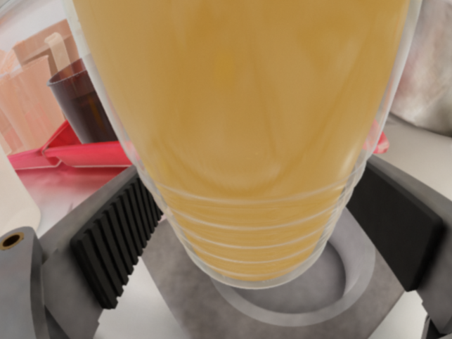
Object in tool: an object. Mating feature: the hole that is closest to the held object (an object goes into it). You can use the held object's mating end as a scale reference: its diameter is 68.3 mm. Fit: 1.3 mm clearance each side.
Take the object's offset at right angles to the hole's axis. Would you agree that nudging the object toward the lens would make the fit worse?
No

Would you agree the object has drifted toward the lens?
No

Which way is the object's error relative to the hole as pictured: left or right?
Left

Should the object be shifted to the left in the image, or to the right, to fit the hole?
It should be shifted to the right.

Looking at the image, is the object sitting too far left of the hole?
Yes
